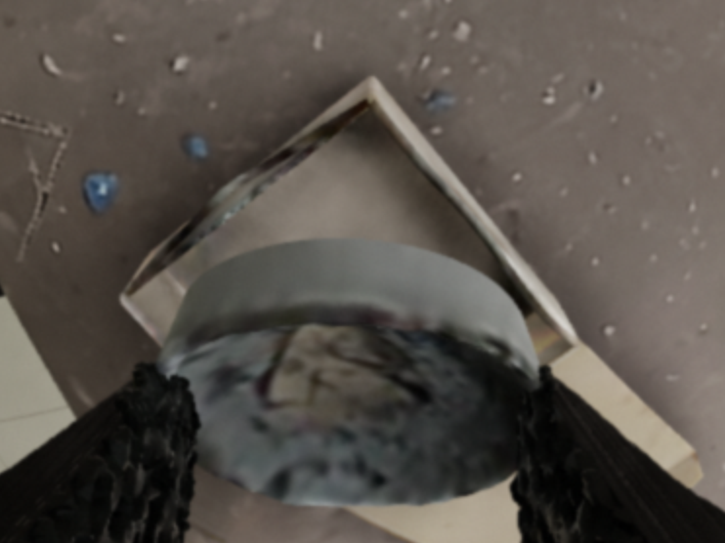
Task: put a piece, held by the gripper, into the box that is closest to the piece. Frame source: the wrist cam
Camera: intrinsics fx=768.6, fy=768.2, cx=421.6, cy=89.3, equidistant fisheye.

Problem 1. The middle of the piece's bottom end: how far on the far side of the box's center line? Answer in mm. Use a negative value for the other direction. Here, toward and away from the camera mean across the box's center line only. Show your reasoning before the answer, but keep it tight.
Leading end at (350, 354), box at (351, 332)
Gap along the axis ≈ 11.2 mm
Pushed straight in, it lands at (352, 314)
Its miss has a component of 17.3 px toward the camera
Scale that way ≈ 5.59 px/mm
Offset = 17.3 / 5.59 = 3.1 mm
Answer: -3.1
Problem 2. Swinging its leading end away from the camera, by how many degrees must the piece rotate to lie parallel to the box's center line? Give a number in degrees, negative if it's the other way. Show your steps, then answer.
If it were straight, the piece would be seen about 32° from end-on
It's seen about 55° from end-on
Its back end leans 55 - 32 = 23° away from the camera, so its leading end points toward the camera
Answer: 23
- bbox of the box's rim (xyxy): [123, 106, 575, 500]
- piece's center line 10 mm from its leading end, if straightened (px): (348, 395)
